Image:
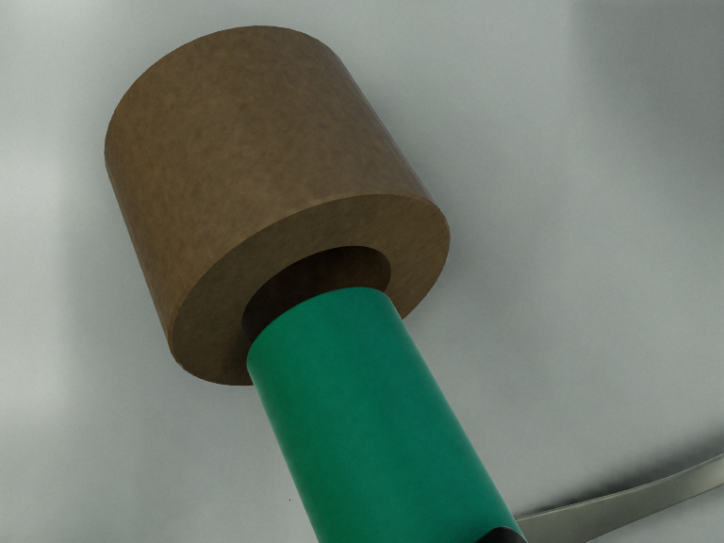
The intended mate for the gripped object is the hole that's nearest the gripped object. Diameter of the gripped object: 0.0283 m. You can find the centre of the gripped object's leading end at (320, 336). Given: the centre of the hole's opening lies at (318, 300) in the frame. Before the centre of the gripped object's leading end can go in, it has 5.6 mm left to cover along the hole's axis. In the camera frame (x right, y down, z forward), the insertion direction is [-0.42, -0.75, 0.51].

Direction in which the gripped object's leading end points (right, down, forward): [-0.42, -0.75, 0.51]
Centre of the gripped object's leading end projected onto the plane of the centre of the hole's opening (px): (308, 311)

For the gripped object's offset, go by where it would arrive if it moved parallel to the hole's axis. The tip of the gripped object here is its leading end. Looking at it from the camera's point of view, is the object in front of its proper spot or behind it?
behind

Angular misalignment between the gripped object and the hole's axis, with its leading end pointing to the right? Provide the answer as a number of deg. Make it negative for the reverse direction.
0

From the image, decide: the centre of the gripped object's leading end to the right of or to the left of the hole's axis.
Left
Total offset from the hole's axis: 0.33 cm
